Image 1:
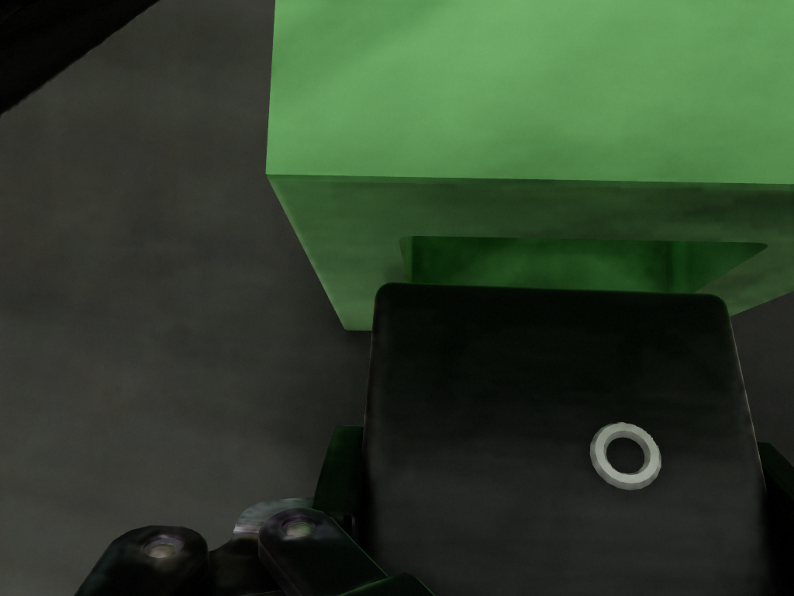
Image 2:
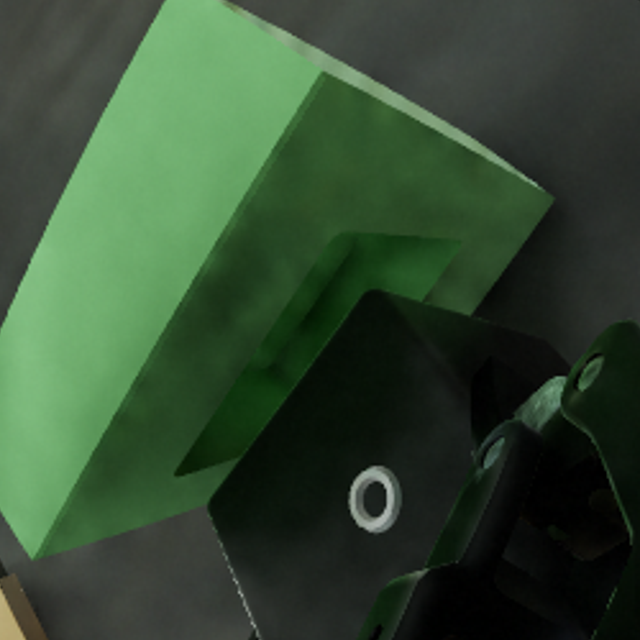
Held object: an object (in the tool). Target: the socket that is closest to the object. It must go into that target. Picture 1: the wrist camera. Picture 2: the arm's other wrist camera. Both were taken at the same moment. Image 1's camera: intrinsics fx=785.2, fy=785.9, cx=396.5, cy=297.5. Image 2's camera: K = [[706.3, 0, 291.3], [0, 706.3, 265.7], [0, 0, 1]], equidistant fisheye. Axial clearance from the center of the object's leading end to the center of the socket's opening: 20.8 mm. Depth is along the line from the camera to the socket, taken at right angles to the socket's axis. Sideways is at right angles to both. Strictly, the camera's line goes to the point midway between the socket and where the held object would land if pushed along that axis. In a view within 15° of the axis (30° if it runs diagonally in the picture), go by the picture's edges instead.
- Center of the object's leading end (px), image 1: (533, 364)
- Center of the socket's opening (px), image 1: (558, 277)
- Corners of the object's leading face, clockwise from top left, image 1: (381, 276), (737, 289), (646, 429), (384, 418)
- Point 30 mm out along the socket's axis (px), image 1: (560, 401)
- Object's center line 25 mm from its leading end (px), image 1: (539, 460)
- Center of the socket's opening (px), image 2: (331, 351)
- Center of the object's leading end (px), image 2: (382, 418)
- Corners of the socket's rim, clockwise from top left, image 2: (343, 219), (464, 242), (323, 432), (170, 478)
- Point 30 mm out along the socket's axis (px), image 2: (412, 429)
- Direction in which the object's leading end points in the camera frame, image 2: [-0.38, -0.56, 0.74]
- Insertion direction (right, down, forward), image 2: [-0.65, -0.61, 0.45]
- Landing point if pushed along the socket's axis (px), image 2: (329, 366)
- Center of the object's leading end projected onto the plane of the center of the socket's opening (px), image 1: (532, 281)
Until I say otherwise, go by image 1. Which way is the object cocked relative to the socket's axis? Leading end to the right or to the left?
Left
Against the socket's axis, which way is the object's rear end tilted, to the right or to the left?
Right
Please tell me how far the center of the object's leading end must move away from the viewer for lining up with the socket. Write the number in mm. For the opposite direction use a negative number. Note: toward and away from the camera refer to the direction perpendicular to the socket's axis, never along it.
-4.0
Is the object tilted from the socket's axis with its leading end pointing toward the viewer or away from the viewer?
Away
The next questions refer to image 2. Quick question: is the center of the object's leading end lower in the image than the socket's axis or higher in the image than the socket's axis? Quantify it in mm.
Lower, 3.0 mm
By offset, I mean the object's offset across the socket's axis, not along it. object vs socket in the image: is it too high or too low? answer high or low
low
